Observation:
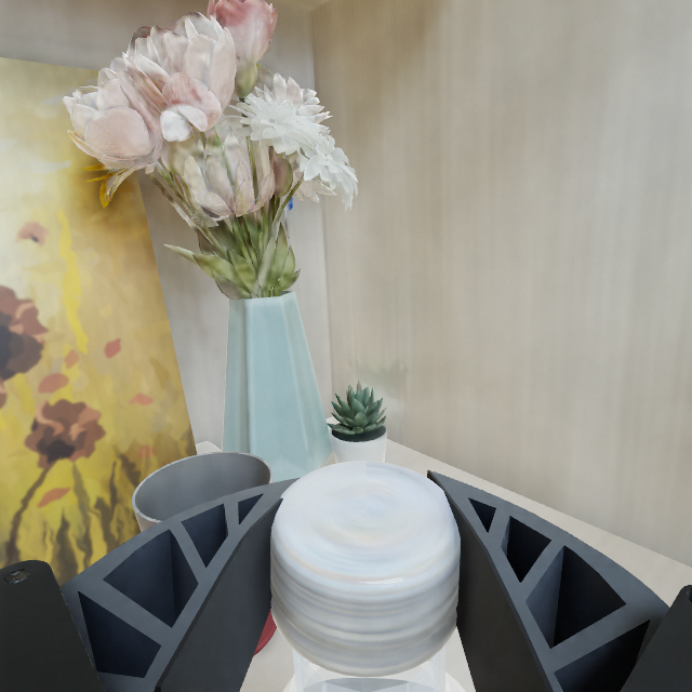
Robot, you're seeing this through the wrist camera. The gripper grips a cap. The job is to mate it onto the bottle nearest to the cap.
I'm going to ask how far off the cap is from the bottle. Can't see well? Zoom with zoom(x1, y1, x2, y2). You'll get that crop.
zoom(170, 372, 490, 692)
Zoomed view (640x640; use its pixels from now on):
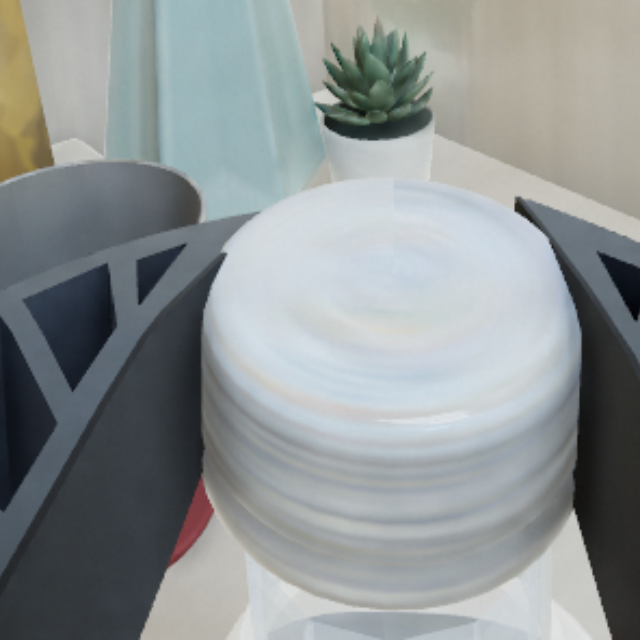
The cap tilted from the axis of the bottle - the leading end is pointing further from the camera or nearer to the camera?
further
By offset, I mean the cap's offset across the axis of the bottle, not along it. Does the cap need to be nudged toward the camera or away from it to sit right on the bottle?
Away from it
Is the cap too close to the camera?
Yes.
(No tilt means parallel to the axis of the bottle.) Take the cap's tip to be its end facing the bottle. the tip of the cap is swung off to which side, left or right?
left
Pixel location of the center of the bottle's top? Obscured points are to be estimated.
(393, 507)
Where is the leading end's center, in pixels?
(389, 433)
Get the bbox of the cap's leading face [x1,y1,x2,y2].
[200, 306, 582, 616]
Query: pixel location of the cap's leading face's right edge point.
(577, 432)
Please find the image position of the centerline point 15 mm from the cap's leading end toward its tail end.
(391, 320)
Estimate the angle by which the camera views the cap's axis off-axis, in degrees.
44.3
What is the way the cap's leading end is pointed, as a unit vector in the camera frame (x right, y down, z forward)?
[0.00, 0.94, 0.33]
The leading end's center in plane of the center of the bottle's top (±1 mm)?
no
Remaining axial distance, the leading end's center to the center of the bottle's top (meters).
0.0118 m
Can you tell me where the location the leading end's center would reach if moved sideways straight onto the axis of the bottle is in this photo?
(389, 420)
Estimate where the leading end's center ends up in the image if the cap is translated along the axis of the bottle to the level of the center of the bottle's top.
(393, 521)
